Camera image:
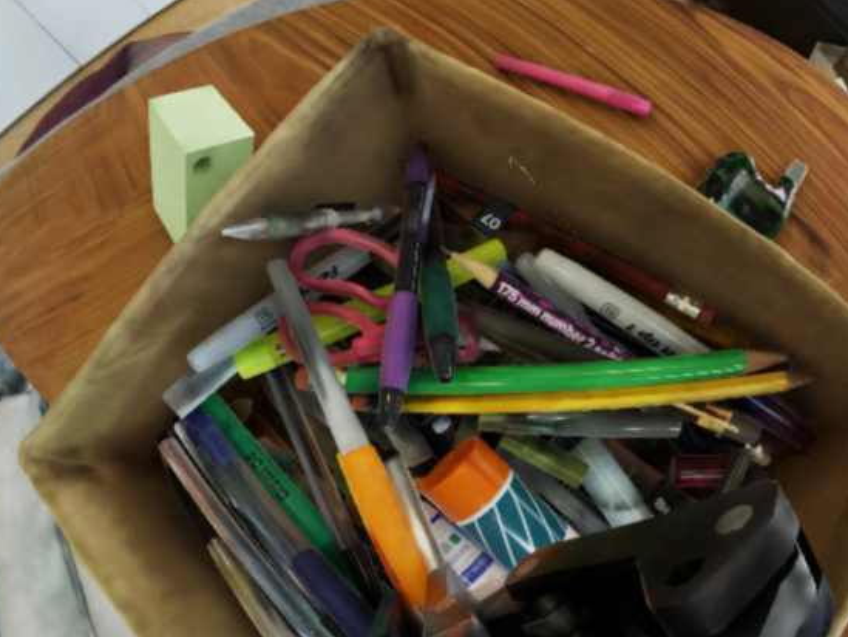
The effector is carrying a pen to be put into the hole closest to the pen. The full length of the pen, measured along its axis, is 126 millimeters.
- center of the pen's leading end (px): (276, 265)
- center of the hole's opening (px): (203, 165)
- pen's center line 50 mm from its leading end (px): (325, 383)
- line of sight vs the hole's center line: 46°
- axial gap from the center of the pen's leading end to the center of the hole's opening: 65.7 mm
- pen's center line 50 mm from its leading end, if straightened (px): (355, 369)
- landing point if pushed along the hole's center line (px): (200, 161)

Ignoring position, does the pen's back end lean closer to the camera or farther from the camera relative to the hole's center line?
closer

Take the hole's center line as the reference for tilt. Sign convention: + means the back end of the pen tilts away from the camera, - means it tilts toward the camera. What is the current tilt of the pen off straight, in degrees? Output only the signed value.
-5

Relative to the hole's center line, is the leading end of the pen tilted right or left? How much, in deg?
right, 12°

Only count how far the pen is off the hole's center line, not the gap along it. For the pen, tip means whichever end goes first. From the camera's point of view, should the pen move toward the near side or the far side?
Toward the far side.

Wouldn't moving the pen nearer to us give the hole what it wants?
No
